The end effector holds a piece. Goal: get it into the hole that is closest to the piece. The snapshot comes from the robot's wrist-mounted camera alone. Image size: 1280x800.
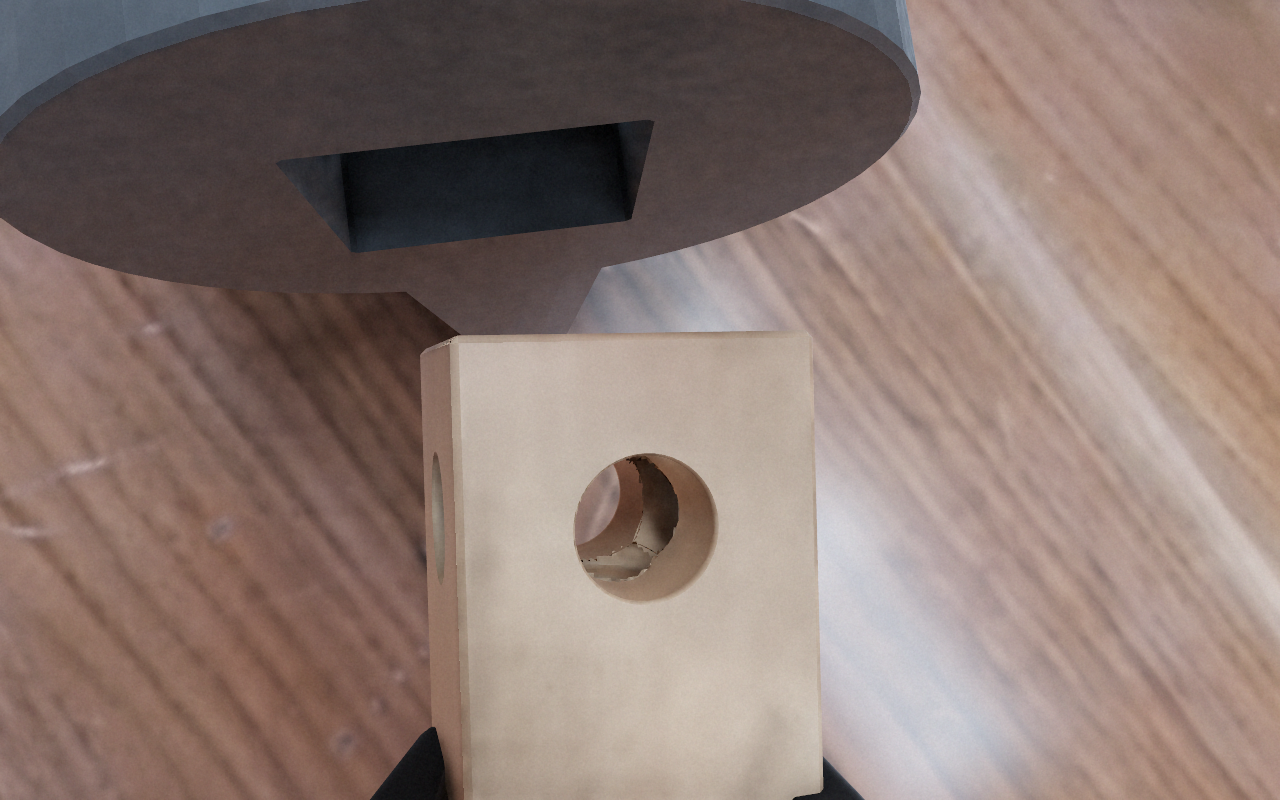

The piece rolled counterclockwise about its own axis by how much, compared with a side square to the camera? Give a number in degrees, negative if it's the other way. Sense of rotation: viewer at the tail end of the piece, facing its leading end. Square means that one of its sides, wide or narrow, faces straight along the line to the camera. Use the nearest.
-13.8
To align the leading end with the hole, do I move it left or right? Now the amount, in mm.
Left, 8.7 mm
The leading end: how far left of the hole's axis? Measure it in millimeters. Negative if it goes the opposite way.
-8.7
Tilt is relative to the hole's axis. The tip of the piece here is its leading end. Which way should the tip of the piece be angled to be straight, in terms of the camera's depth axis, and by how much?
Away from the camera, 6.6°
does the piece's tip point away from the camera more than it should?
no
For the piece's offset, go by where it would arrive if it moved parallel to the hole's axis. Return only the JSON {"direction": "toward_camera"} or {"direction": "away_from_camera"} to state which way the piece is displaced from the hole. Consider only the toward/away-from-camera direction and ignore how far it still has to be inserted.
{"direction": "toward_camera"}
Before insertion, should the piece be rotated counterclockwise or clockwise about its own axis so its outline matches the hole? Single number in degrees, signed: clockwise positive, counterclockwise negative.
-11.4
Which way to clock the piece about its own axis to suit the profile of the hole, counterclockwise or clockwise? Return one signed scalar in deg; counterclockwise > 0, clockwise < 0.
11.4
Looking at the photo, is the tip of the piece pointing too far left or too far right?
It's pointing too far right.
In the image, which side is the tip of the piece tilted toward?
Right
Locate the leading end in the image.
(596, 340)
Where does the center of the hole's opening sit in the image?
(482, 195)
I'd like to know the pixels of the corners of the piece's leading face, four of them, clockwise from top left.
(419, 349), (450, 335), (815, 329), (694, 344)
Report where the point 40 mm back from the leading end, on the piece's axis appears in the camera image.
(608, 774)
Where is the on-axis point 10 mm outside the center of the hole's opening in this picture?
(495, 297)
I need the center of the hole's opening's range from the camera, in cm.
10.4 cm
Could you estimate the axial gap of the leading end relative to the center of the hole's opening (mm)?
15.9 mm
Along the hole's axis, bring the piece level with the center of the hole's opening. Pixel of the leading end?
(572, 171)
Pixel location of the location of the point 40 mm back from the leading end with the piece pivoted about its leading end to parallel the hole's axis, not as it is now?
(657, 785)
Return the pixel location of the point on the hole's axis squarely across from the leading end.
(503, 358)
